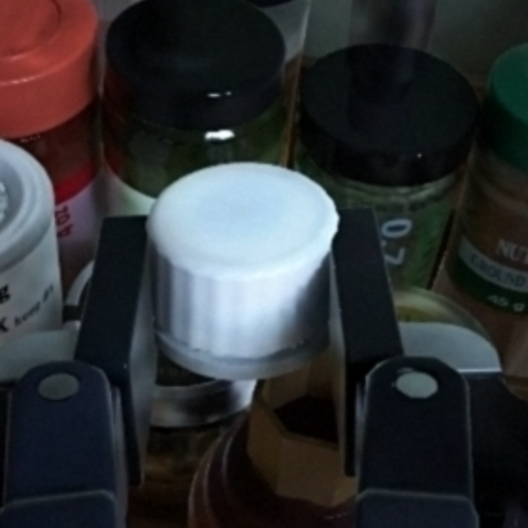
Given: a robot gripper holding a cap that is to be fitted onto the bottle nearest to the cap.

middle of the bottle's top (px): [326, 388]
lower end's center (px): [243, 312]
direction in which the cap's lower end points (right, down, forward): [0.04, 0.78, 0.62]

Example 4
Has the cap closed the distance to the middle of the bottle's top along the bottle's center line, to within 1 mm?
no
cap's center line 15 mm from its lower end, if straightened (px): [248, 244]
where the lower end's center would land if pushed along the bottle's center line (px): [238, 378]

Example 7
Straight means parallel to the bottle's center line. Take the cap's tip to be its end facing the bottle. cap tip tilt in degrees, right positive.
5

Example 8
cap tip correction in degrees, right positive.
-5

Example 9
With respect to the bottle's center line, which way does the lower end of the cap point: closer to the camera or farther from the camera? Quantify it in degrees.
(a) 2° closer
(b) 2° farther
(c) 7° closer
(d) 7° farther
c

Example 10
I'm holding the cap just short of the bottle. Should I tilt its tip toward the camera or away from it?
Away from the camera.

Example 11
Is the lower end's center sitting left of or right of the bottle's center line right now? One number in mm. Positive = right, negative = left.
-14.5
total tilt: 8°
